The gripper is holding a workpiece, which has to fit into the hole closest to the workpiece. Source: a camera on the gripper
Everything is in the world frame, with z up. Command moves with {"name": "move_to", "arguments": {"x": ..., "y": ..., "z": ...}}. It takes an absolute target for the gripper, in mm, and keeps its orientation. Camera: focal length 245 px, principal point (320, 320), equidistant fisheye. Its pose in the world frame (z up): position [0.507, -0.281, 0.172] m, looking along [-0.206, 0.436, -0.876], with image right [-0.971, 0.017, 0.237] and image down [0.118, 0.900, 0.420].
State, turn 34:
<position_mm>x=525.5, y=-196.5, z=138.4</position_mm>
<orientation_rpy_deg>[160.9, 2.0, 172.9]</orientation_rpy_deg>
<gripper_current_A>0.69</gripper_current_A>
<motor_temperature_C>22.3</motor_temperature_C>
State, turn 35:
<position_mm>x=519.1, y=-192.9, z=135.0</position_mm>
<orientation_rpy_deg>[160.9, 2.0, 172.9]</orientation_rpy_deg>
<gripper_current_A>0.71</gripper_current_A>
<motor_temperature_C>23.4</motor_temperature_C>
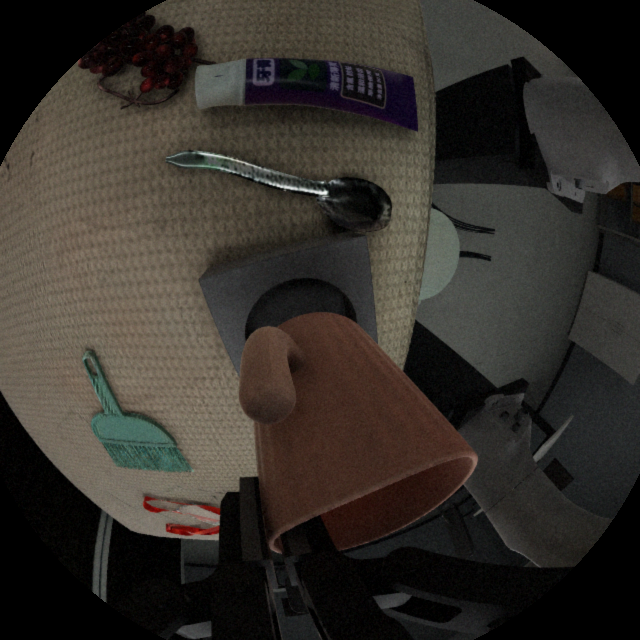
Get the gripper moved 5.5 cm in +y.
{"name": "move_to", "arguments": {"x": 519.1, "y": -137.9, "z": 135.0}}
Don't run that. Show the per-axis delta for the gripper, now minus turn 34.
x=-6.4, y=3.6, z=-3.4
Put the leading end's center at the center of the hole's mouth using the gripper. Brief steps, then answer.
Now at x=519.1, y=-192.9, z=135.0
Move by x=1.9, y=-10.5, z=-23.8
x: 519.1 + 1.9 = 521.0
y: -192.9 - 10.5 = -203.4
z: 135.0 - 23.8 = 111.2
So: {"name": "move_to", "arguments": {"x": 521.0, "y": -203.4, "z": 111.2}}
